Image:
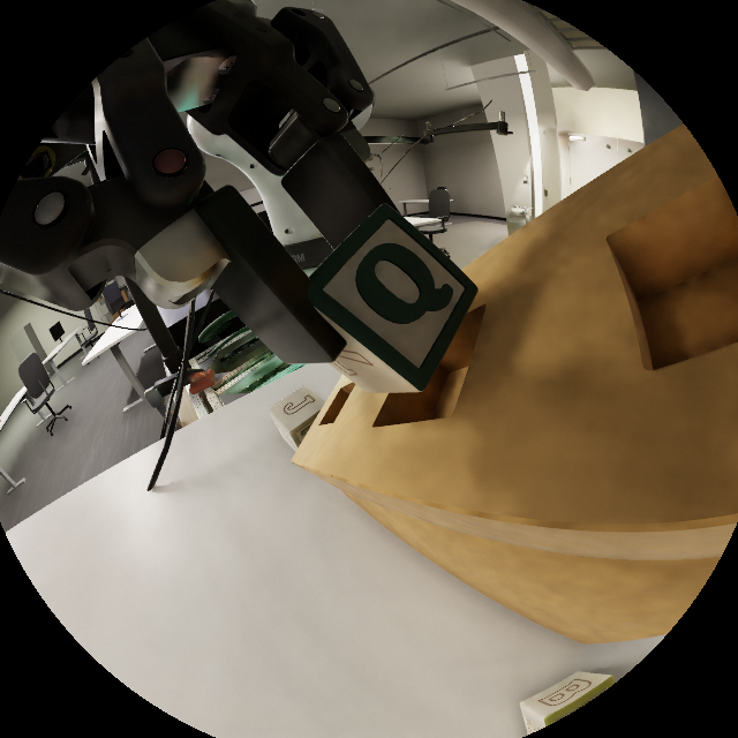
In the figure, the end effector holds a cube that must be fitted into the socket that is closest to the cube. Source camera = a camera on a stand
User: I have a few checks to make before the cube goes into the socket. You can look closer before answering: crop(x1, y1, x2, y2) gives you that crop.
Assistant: crop(270, 240, 570, 540)
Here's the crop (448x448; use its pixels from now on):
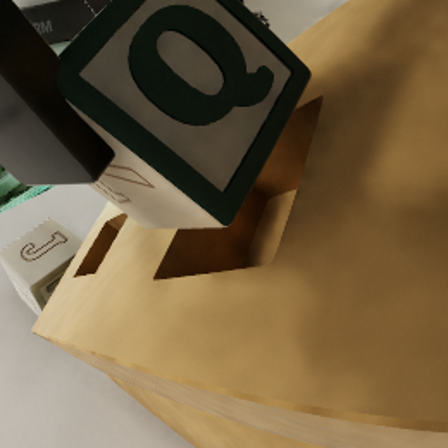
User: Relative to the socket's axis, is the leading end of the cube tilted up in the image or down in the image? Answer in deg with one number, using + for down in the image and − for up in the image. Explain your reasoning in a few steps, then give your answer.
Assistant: Leading end at (225, 158)
30 mm back along its center line: (87, 43)
If it were straight, that would be at (84, 46)
The difference has a component of 4.3 px up in the image
At about 6.23 px/mm, that's 4.3 / 6.23 = 0.7 mm
Its tail end leans asin(0.7 / 30) = 1° that way, so its leading end points down in the image
Answer: 1
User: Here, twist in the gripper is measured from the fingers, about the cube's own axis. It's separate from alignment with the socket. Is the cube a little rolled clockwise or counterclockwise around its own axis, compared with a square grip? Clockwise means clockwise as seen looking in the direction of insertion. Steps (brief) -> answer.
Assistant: Across its leading end, its midline runs from (180, 231) to (262, 97)
Square in the fingers, that would run from (188, 230) to (253, 102)
So it's rolled about 10° clockwise
Answer: clockwise
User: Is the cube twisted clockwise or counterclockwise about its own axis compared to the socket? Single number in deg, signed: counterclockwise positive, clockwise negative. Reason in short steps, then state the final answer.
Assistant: Across its leading end, its midline runs from (180, 231) to (262, 97)
Matched to the socket, that would run from (189, 230) to (252, 102)
So it's rolled about 11° clockwise
Answer: -11
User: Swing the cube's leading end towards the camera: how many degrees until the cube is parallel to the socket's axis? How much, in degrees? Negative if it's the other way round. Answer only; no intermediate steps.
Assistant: -1
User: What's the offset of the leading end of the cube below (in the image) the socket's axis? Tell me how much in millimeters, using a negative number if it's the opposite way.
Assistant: -3.4
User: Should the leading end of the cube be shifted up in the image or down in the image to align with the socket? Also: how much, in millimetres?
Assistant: 3.4 mm down
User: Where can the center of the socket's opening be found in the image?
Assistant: (235, 192)
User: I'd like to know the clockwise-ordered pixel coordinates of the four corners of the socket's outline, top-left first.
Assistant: (214, 153), (324, 92), (271, 264), (150, 281)
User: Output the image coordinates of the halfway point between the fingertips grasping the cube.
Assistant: (131, 92)
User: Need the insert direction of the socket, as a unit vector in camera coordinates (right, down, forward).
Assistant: [0.78, 0.58, 0.24]
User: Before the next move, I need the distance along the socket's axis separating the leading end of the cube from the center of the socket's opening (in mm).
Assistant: 5.4
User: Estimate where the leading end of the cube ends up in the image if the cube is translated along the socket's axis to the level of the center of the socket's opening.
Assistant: (247, 177)
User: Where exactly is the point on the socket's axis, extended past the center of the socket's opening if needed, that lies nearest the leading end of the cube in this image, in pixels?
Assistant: (213, 174)
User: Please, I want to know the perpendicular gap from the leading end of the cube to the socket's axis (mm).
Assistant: 3.4
